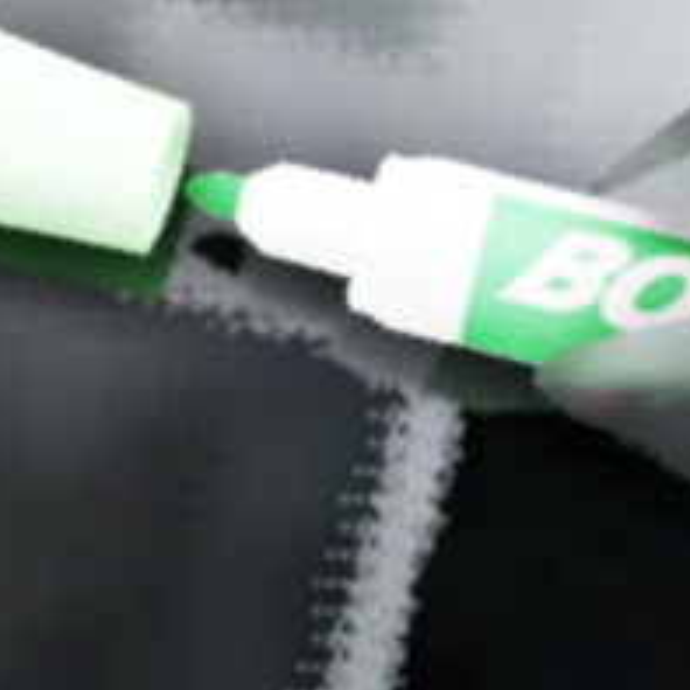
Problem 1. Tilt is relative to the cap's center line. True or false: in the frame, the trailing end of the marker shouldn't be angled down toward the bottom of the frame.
False
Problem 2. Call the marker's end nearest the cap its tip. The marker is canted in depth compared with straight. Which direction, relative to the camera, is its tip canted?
Away from the camera
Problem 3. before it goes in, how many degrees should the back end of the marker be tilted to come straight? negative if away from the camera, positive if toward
-7°
